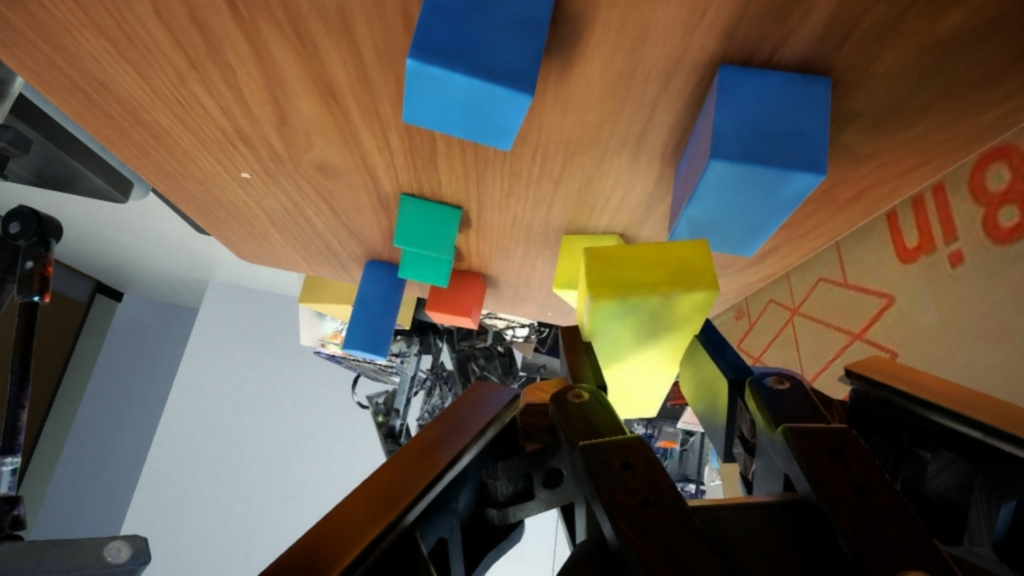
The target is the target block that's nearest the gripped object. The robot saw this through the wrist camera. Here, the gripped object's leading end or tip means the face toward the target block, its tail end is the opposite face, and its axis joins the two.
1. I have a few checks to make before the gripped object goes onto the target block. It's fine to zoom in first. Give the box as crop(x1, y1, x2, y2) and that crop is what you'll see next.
crop(380, 20, 850, 490)
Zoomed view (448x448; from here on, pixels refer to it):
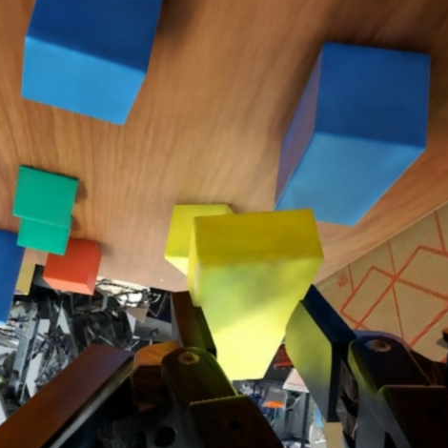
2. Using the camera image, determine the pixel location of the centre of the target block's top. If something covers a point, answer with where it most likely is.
(336, 187)
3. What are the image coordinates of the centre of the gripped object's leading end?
(231, 291)
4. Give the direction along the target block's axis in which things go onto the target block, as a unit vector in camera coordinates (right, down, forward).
[0.19, -0.94, 0.27]
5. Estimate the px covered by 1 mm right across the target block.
3.4
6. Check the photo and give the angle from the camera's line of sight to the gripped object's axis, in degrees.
65
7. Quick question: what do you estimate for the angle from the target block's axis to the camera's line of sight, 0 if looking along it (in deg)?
65
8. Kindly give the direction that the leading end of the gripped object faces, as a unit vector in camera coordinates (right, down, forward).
[-0.06, -0.87, 0.49]
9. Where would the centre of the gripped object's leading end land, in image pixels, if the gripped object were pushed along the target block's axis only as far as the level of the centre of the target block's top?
(247, 186)
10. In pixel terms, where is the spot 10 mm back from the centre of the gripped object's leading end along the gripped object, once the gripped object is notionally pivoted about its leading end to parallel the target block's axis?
(227, 323)
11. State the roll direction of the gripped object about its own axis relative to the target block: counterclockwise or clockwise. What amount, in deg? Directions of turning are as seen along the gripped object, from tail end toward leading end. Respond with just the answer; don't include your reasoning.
0 degrees
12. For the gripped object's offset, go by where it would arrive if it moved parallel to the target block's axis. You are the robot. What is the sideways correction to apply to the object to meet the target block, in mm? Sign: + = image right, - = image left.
+27.1 mm
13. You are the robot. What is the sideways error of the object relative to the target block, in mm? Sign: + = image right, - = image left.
-27.1 mm
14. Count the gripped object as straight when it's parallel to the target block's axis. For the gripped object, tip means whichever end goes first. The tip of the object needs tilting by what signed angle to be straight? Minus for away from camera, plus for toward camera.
+11°
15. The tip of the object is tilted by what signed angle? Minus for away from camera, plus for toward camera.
-11°
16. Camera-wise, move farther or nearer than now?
Nearer
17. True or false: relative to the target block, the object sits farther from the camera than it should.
True
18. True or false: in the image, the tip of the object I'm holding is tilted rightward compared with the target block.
False
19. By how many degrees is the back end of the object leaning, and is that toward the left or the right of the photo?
16°, toward the right.
